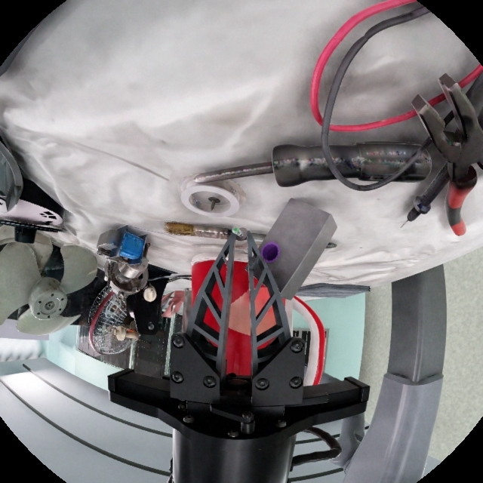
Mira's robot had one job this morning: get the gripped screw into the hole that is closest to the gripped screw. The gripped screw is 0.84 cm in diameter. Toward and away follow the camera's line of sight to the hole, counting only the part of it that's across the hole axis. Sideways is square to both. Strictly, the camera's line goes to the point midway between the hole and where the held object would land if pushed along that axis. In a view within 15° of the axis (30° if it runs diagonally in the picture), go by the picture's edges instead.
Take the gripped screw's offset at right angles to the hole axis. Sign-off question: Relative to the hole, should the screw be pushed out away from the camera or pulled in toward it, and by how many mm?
In toward the camera, 5 mm
